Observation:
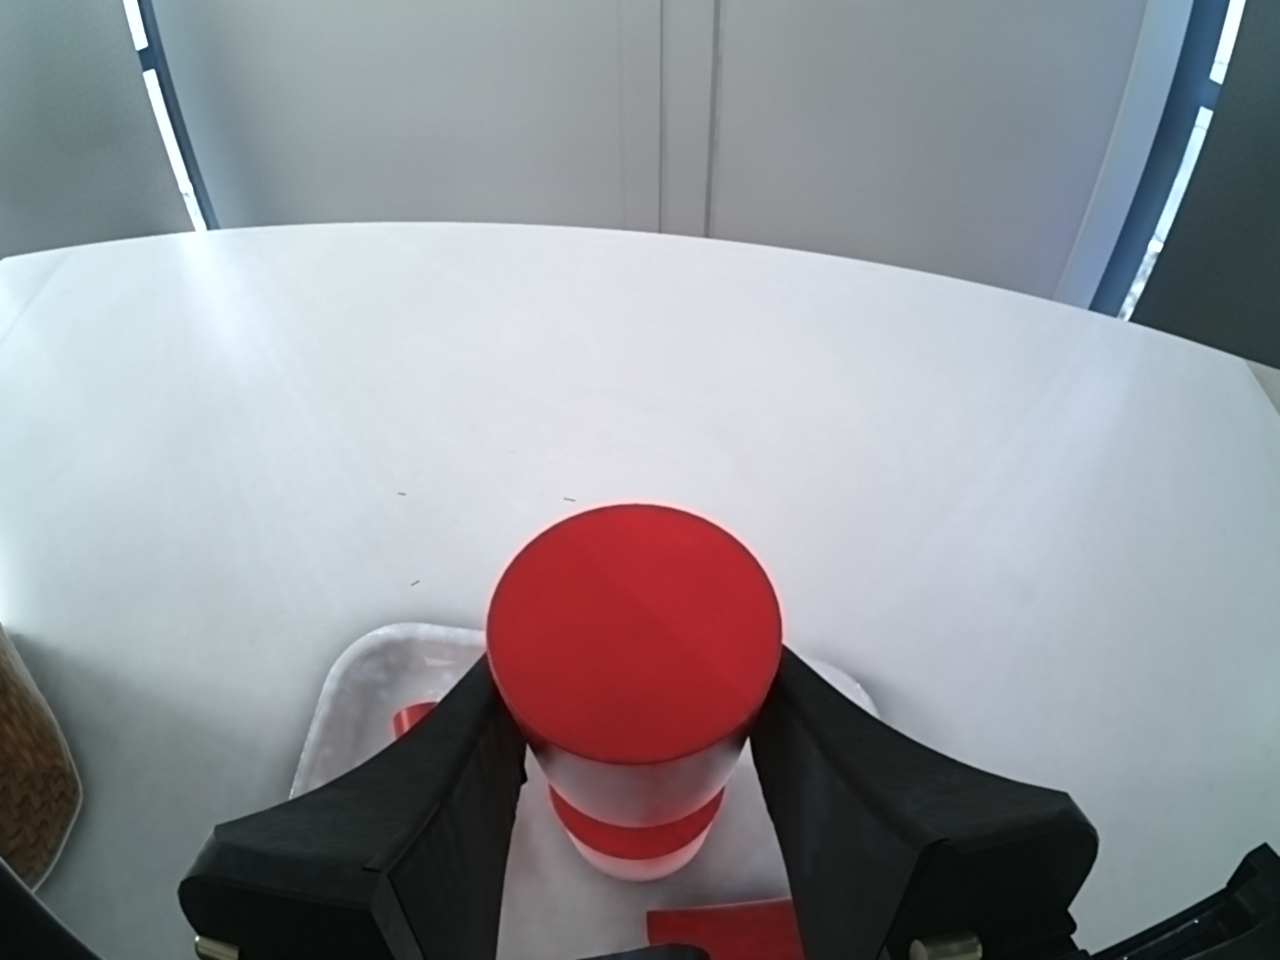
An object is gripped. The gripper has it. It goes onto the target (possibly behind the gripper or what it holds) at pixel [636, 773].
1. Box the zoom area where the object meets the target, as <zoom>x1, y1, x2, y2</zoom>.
<zoom>460, 520, 900, 960</zoom>
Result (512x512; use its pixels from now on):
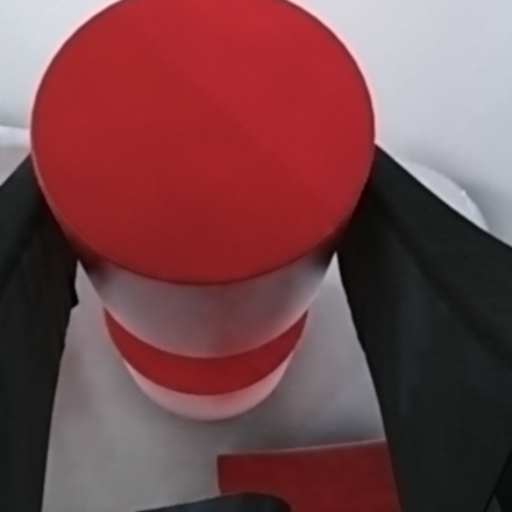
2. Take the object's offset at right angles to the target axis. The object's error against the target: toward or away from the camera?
Away
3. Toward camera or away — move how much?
2.6 mm toward the camera.
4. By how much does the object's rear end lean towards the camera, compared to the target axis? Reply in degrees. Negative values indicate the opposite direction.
+1
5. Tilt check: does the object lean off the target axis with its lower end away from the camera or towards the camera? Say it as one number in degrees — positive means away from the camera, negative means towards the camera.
+1
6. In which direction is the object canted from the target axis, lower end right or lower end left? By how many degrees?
0°
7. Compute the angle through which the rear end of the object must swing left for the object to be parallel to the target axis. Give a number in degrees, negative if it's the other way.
0
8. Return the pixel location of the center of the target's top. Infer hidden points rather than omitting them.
[205, 294]
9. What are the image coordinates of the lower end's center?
[206, 240]
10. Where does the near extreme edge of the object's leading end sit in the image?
[211, 358]
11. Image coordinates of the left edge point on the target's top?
[100, 296]
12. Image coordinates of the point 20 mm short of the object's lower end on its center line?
[205, 200]
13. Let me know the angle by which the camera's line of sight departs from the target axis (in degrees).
16
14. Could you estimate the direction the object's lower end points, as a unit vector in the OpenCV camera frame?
[0.01, 0.65, 0.76]
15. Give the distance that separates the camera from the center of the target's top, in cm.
16.9 cm
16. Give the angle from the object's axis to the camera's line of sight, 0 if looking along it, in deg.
19
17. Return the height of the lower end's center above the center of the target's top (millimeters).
28.3
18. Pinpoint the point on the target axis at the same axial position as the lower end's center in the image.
[203, 253]
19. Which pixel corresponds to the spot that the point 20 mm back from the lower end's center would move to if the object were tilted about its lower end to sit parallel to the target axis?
[205, 198]
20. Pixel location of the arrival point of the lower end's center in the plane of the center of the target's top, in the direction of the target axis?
[208, 283]
